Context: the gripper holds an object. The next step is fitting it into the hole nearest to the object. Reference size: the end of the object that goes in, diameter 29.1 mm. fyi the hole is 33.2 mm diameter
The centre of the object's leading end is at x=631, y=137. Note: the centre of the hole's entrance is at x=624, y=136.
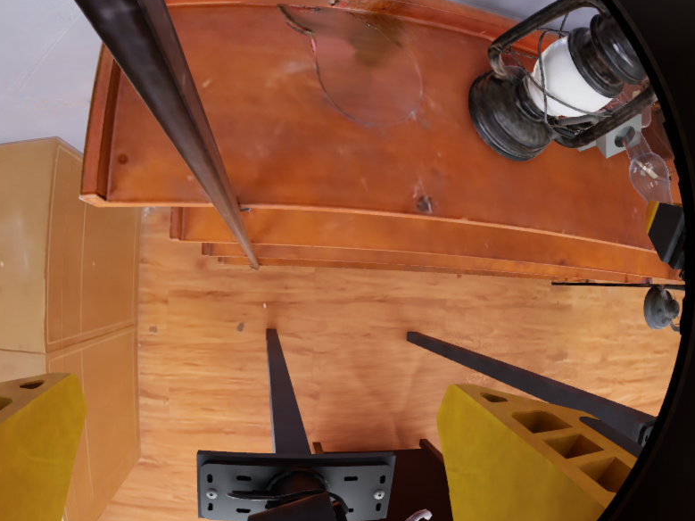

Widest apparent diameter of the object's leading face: 21 px
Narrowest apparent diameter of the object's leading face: 11 px
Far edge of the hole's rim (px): x=629, y=142
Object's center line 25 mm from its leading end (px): x=640, y=155
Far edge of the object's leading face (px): x=635, y=141
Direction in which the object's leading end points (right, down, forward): [-0.06, -0.96, 0.28]
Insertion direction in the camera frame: [-0.05, -0.86, 0.50]
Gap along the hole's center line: 7.4 mm
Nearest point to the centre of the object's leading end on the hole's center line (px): x=628, y=141
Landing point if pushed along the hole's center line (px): x=628, y=132
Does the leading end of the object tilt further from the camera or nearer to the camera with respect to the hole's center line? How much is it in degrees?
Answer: Nearer, 6°
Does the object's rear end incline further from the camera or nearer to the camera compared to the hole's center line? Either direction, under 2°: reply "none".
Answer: Further
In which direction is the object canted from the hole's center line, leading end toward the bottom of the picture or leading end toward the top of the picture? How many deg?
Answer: Up, 13°
